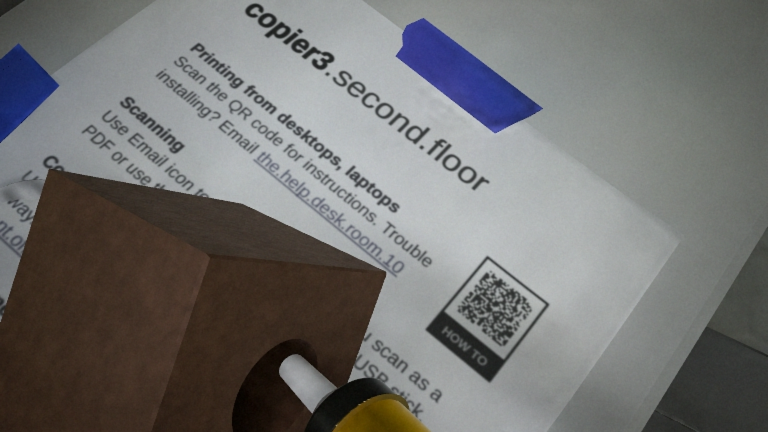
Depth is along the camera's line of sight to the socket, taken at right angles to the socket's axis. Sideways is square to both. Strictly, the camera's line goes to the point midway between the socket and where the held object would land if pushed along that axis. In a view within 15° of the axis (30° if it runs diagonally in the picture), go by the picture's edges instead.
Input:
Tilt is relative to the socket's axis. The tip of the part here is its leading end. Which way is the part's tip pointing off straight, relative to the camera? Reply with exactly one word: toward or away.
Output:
away
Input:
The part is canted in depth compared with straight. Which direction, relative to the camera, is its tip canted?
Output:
Away from the camera
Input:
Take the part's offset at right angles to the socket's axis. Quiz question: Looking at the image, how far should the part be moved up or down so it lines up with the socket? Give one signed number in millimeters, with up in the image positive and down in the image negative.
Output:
-5.7 mm
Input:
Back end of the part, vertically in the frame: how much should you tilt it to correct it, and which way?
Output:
11.2°, up
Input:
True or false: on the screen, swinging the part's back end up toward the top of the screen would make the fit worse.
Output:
False
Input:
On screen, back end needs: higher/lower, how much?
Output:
Higher, 11.2°
